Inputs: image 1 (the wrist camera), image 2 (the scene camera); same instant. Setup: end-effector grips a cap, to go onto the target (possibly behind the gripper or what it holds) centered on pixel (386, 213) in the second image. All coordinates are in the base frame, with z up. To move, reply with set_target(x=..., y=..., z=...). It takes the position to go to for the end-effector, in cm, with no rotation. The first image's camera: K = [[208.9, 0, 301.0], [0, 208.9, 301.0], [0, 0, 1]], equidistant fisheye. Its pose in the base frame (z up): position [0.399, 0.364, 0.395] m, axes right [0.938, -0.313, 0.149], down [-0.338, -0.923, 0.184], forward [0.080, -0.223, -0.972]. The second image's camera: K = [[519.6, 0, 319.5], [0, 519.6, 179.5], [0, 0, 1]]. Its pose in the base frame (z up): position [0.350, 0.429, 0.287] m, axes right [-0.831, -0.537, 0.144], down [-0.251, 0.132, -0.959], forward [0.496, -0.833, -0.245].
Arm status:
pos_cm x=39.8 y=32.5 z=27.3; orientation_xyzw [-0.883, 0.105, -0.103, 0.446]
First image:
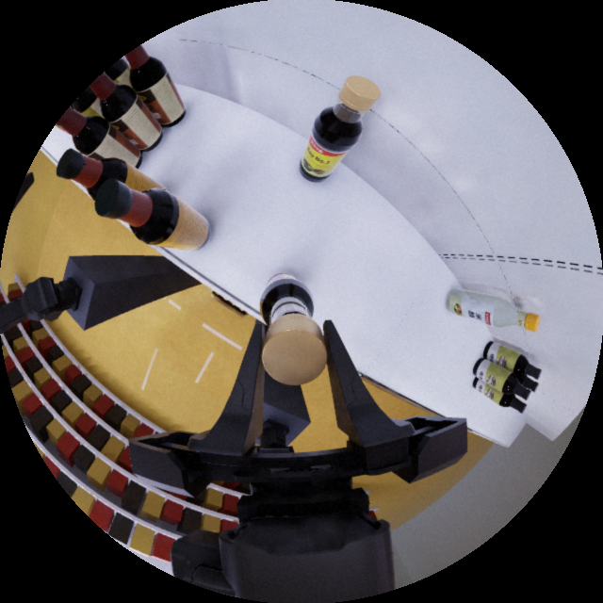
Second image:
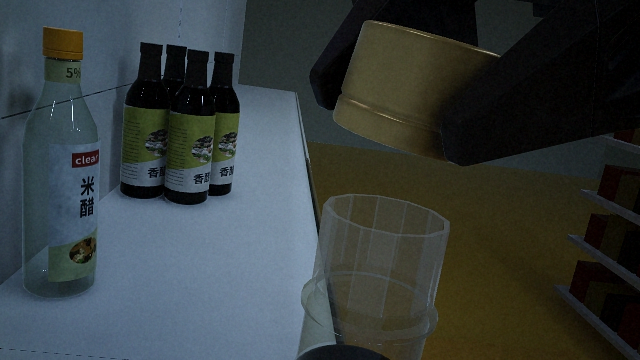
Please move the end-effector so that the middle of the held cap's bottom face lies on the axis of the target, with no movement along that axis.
set_target(x=40.0, y=32.5, z=27.3)
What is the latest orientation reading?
[-0.883, 0.105, -0.103, 0.446]
